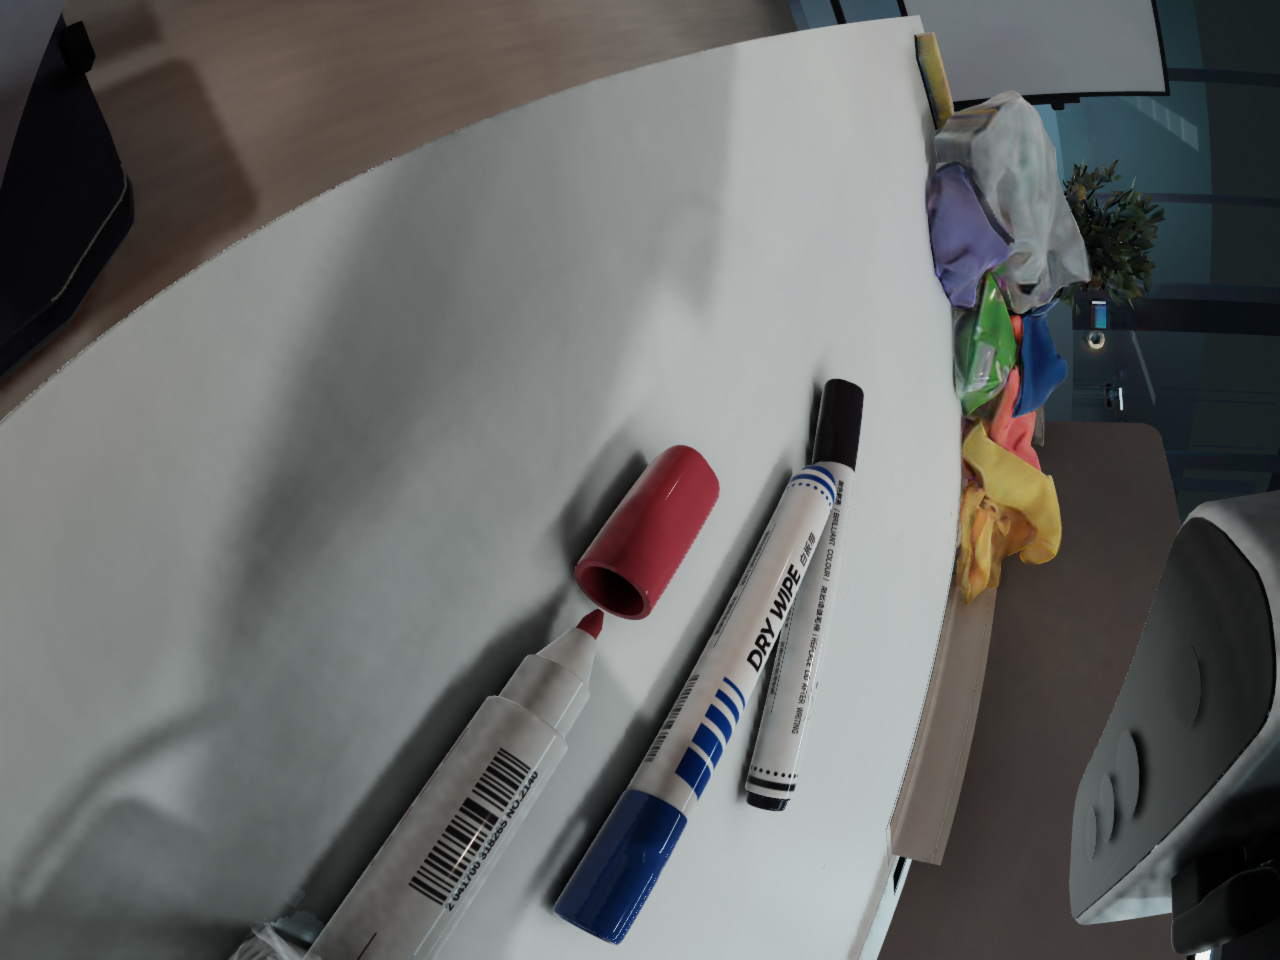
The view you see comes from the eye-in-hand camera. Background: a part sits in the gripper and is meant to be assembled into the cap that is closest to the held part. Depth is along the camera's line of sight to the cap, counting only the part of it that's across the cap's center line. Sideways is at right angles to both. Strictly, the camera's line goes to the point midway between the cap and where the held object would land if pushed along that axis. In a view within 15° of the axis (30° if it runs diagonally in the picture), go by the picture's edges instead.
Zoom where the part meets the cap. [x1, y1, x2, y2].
[500, 540, 710, 750]
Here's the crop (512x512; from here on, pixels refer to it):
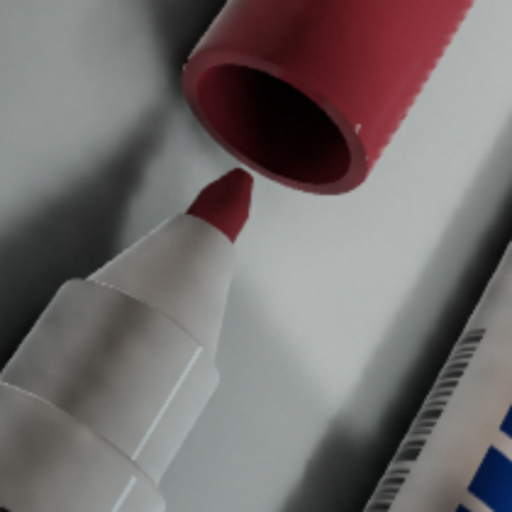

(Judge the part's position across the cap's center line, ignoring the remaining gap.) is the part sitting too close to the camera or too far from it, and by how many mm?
too far from the camera, 2.5 mm

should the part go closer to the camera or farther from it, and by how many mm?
closer to the camera, 2.5 mm
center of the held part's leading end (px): x=245, y=171
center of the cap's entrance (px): x=272, y=126
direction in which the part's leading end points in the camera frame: [0.45, -0.64, 0.62]
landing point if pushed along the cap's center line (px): x=265, y=142
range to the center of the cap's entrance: 10.6 cm

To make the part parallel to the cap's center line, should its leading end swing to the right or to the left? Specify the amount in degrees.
right, 1 degree
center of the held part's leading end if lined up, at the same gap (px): x=252, y=156
